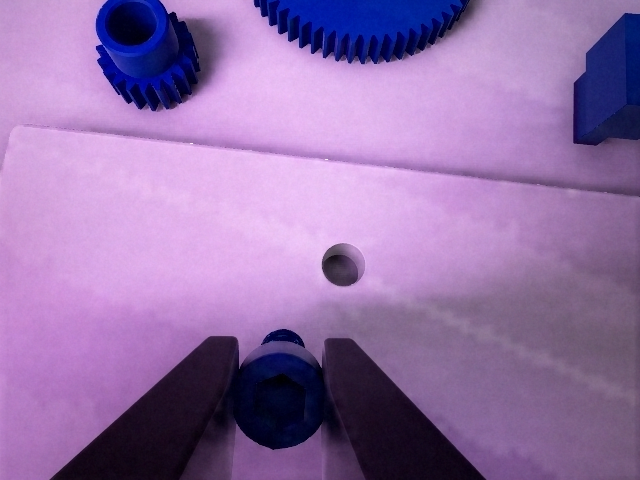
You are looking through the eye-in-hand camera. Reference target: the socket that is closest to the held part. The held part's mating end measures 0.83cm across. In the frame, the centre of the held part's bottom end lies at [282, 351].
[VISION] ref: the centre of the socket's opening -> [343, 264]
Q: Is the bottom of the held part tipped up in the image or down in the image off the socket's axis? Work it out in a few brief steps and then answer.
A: Bottom at [282, 351]
20 mm back along its center line: [279, 382]
If it were straight, that would be at [278, 351]
The difference has a component of 31.2 px down in the image
At about 7.01 px/mm, that's 31.2 / 7.01 = 4.5 mm
Its top leans asin(4.5 / 20) = 13° that way, so its bottom points up in the image
=> up

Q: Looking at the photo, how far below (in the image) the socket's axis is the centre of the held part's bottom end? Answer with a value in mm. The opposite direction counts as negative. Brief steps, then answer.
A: Bottom at [282, 351], socket at [343, 264]
Gap along the axis ≈ 12.4 mm
Pushed straight in, it lands at [284, 351]
Its miss has a component of 86.7 px down in the image
Scale that way ≈ 4.86 px/mm
Offset = 86.7 / 4.86 = 17.8 mm
=> 17.8

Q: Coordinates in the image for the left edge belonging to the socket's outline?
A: [322, 264]

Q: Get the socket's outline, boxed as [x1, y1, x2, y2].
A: [322, 243, 364, 285]

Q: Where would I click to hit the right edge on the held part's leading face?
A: [305, 351]

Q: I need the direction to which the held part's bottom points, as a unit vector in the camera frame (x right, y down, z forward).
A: [-0.04, -0.03, 1.00]
